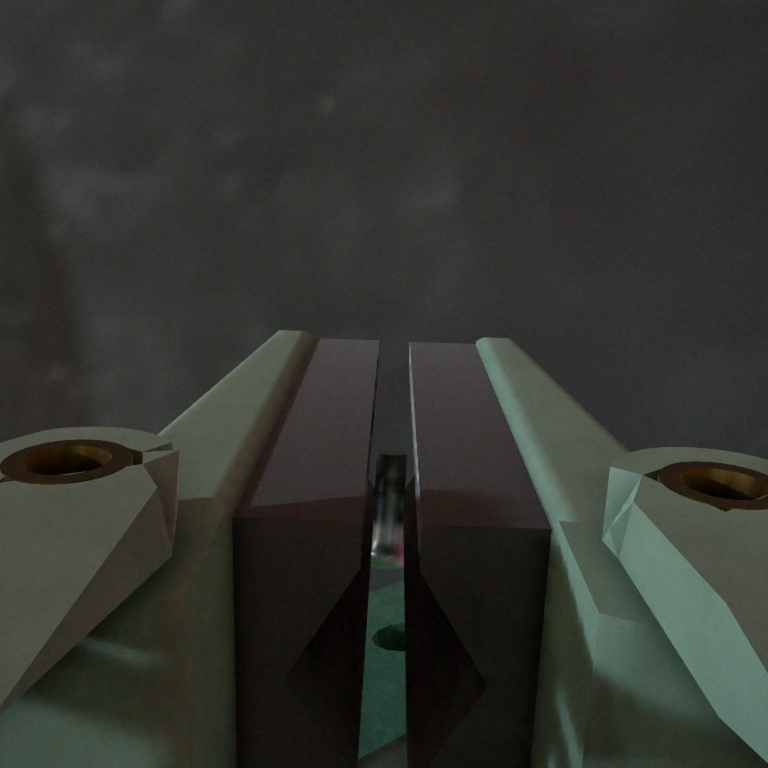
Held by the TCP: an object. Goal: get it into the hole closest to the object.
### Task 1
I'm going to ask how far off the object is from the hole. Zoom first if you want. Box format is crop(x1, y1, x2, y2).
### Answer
crop(150, 370, 520, 740)
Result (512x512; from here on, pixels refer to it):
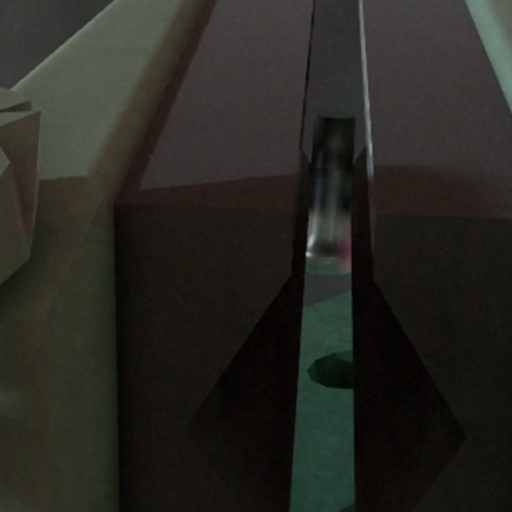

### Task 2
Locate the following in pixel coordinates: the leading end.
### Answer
x=326, y=268

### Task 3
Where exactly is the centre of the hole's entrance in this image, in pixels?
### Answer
x=354, y=368

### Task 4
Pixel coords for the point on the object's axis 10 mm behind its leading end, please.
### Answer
x=332, y=154

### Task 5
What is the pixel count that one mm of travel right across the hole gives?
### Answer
11.3

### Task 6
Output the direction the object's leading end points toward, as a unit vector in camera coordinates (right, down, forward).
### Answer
[-0.05, 0.99, 0.09]

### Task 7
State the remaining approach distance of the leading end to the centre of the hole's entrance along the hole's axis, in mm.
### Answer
9.8 mm

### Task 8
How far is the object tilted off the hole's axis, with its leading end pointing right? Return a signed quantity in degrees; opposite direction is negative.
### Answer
-7.5

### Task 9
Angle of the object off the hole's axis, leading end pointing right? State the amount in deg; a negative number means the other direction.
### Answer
-7.5

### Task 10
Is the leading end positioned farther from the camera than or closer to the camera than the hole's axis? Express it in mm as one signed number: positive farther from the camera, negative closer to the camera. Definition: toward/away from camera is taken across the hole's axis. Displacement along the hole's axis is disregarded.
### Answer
-1.5

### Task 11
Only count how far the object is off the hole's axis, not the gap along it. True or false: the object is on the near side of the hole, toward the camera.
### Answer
True

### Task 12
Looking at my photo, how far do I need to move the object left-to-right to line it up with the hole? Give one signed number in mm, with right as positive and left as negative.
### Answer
+1.7 mm

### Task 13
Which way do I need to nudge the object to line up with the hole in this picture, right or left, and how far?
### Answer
Right, 1.7 mm

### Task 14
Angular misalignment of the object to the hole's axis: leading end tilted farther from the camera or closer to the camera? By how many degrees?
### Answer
1.4° closer
